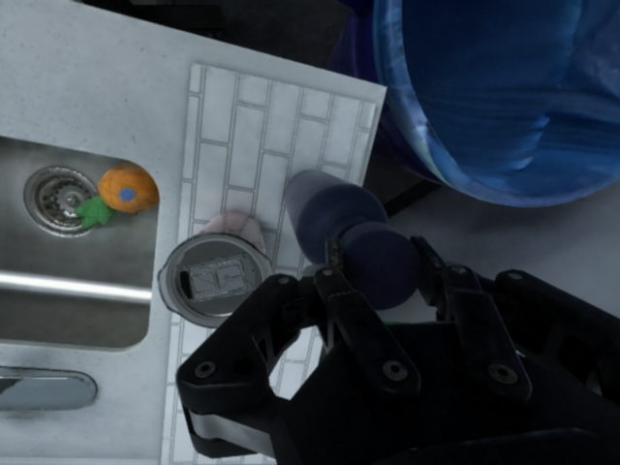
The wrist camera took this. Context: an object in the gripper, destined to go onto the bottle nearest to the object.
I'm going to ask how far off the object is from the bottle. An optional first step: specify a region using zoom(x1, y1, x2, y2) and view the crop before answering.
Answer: zoom(290, 170, 420, 300)
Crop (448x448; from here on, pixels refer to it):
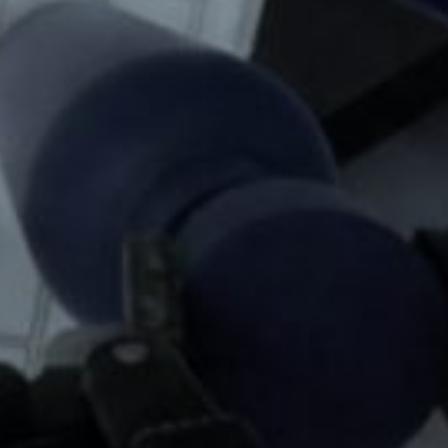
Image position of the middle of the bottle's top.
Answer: (244, 275)
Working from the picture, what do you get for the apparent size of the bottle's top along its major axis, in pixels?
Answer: 197
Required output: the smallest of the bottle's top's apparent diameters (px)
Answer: 177
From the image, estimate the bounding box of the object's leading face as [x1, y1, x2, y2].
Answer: [155, 176, 402, 412]
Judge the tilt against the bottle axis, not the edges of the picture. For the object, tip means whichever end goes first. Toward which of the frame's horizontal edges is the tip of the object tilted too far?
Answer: Toward the bottom edge
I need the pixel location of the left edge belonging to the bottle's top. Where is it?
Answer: (146, 280)
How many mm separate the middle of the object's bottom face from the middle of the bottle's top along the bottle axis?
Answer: 14.5 mm
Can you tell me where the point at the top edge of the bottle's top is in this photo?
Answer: (248, 178)
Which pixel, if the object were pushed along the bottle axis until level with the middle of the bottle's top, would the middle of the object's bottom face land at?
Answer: (252, 270)
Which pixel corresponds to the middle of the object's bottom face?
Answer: (278, 297)
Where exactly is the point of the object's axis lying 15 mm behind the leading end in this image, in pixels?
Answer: (294, 325)
